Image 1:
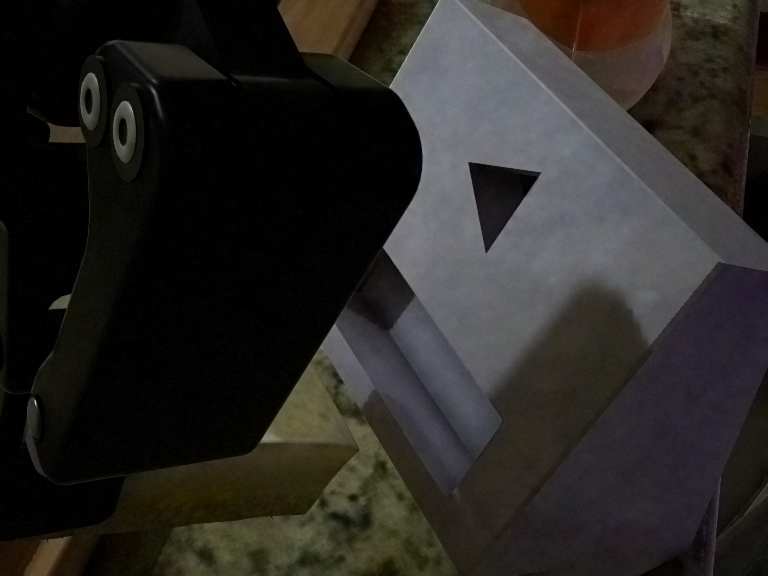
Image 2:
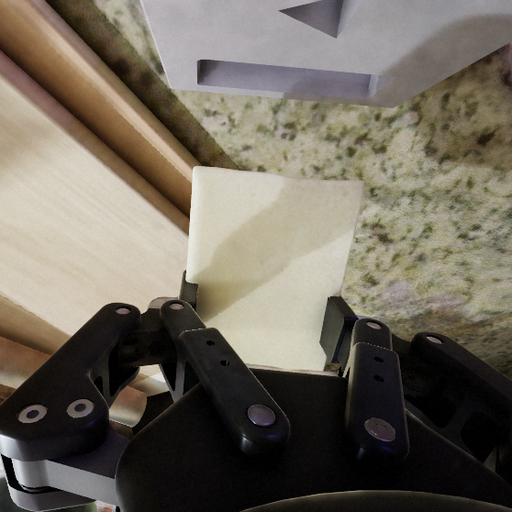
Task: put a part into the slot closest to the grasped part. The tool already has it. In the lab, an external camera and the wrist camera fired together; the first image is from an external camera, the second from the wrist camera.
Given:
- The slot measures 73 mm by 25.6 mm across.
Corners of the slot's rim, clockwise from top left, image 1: (356, 210), (506, 419), (445, 500), (311, 286)
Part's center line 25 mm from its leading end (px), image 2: (266, 233)
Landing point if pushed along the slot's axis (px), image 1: (389, 362)
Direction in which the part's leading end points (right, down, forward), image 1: [0.76, 0.07, 0.65]
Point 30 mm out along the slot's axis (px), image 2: (276, 162)
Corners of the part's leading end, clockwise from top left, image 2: (193, 164), (367, 180), (343, 183), (195, 170)
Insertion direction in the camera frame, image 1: [0.75, 0.09, 0.65]
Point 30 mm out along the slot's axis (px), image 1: (296, 338)
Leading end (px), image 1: (270, 356)
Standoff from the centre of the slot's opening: 34 mm
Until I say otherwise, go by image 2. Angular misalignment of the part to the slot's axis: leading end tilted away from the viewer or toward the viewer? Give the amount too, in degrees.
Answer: 1° toward
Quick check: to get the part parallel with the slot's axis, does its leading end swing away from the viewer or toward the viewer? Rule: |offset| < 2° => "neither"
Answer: neither
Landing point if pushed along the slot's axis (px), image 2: (287, 85)
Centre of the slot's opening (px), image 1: (398, 345)
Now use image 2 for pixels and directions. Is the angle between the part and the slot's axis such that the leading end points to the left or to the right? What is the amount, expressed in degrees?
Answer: 0°
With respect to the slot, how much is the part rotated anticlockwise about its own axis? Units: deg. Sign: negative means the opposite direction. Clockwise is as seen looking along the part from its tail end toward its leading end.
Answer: -1
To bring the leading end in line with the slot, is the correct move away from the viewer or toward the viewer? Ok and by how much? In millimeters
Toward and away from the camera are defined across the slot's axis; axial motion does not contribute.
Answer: 5 mm toward
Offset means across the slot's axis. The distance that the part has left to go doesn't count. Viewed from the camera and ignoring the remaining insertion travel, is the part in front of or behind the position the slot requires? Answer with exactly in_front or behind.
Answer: behind
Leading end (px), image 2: (274, 175)
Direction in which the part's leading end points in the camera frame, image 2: [0.09, -0.96, -0.27]
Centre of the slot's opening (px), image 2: (288, 80)
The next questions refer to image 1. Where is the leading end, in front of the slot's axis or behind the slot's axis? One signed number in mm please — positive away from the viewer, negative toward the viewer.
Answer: 3
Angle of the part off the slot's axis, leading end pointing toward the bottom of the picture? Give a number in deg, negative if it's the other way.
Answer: -1
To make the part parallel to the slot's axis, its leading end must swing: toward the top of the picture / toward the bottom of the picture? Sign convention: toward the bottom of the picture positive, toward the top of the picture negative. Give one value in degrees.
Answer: 1
